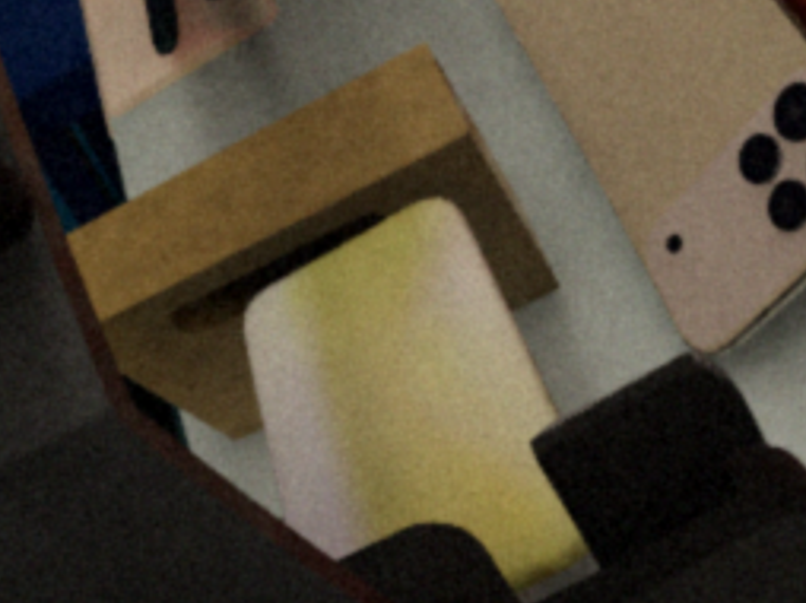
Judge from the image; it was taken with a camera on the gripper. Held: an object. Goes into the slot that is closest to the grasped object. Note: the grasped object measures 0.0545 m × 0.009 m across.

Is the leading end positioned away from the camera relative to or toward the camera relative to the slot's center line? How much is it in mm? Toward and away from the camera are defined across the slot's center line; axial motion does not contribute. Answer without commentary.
20 mm toward
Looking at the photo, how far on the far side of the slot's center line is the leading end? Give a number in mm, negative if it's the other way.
-20
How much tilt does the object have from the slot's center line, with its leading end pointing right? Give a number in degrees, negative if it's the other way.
1
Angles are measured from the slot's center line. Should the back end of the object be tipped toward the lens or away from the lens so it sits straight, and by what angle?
Away from the lens, 12°
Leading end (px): [345, 252]
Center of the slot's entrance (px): [279, 276]
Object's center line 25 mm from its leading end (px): [372, 332]
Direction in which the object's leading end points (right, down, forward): [-0.21, -0.58, 0.79]
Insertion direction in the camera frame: [-0.25, -0.73, 0.63]
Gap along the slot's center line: 12 mm
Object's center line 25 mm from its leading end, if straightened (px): [377, 346]
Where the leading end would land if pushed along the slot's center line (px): [331, 210]
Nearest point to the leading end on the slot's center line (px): [291, 317]
